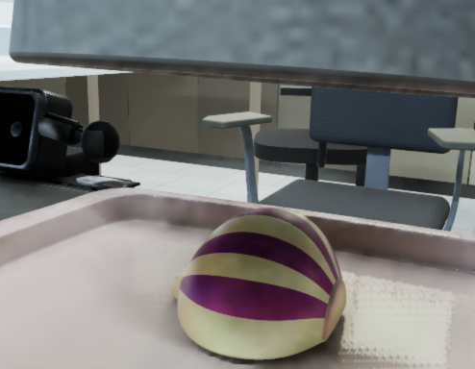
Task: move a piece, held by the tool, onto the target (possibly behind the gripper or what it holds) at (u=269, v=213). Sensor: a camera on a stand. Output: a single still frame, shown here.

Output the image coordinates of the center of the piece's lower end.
[267, 83]

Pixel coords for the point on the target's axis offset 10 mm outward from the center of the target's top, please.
[270, 178]

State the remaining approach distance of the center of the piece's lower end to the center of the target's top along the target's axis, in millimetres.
34.9 mm

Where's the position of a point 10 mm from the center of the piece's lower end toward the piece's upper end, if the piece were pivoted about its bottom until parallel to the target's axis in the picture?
[269, 44]

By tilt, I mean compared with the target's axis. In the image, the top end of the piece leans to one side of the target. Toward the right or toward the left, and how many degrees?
Toward the right, 2°

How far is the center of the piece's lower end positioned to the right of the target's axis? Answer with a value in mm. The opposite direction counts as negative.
-1.7

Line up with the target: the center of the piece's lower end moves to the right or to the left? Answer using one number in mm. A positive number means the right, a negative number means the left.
1.7

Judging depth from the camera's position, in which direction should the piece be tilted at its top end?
Toward the camera's position

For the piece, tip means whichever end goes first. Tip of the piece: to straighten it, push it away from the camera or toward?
Away

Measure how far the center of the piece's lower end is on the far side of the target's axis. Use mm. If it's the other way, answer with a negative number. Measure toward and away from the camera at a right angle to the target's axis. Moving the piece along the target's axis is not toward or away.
0.7

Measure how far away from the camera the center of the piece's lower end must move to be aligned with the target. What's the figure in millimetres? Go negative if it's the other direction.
-0.7
